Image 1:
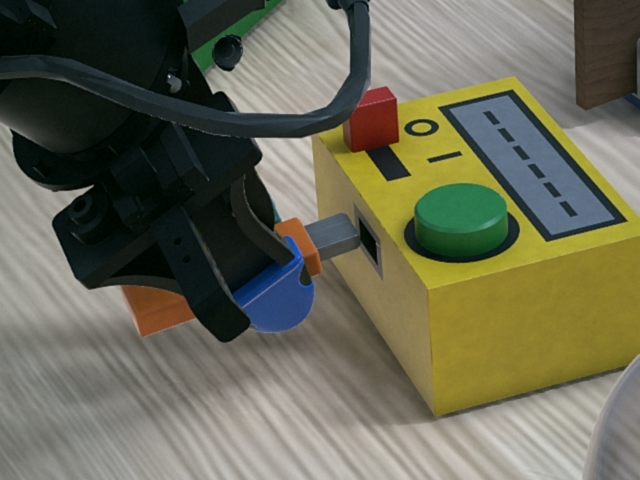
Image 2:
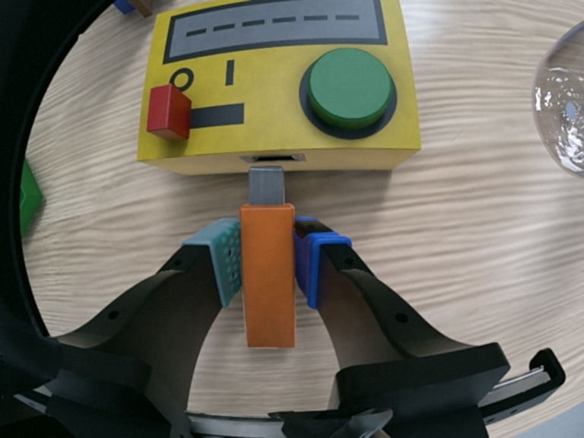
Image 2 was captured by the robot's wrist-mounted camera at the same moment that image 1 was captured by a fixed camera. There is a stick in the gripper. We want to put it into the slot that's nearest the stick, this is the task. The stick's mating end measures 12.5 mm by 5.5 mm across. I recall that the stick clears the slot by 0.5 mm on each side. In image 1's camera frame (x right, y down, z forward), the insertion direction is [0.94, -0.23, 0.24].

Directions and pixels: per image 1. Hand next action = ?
Tilt the stick's back end 5.6 degrees up in the image and 4.6 degrees toward the camera, pivoting on its leading end. Twist it 5.6 degrees counterclockwise, as seen from its back end. Move the stick 4.6 mm down in the image and 0.6 mm away from the camera. Then guide it straight in.
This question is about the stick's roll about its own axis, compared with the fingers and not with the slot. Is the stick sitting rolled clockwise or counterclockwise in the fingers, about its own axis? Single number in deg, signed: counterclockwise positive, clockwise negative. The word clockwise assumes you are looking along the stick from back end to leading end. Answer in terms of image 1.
1.7
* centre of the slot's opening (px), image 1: (368, 241)
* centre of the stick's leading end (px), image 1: (353, 228)
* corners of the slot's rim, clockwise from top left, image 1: (359, 218), (375, 242), (377, 263), (360, 240)
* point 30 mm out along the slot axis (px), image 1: (274, 264)
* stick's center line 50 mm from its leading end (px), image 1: (198, 284)
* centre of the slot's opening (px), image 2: (273, 158)
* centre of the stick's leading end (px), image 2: (266, 166)
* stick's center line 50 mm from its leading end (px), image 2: (269, 296)
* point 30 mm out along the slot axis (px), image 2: (274, 238)
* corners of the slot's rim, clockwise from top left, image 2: (252, 157), (291, 155), (294, 159), (257, 161)
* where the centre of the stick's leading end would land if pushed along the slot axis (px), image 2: (266, 156)
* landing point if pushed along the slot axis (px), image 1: (365, 226)
